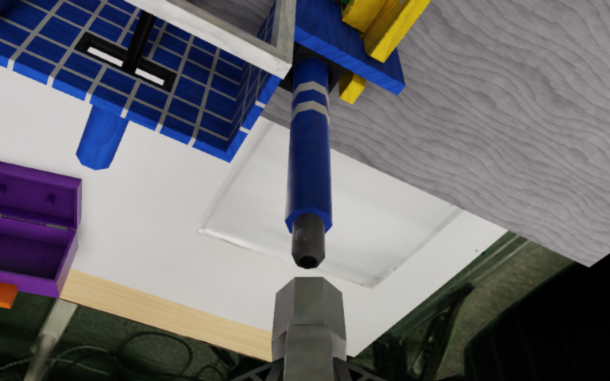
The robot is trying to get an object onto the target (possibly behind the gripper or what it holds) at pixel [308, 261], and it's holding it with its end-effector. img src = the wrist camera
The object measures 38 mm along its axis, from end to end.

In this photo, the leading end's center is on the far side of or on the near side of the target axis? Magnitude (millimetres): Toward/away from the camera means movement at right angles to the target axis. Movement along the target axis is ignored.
5.1 mm to the far side

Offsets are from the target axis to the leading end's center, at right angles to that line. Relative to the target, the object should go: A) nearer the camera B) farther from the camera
A

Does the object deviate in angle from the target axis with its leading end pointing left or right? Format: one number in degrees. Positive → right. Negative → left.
-0.4

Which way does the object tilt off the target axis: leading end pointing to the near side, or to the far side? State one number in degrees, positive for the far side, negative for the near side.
17.5

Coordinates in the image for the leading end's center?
[309, 303]

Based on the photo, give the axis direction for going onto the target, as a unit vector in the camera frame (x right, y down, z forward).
[0.02, -0.68, 0.73]

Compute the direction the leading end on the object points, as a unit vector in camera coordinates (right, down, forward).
[0.01, -0.43, 0.90]

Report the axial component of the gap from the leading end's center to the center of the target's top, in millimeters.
8.8

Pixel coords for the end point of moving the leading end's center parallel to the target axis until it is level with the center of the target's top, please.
[309, 274]
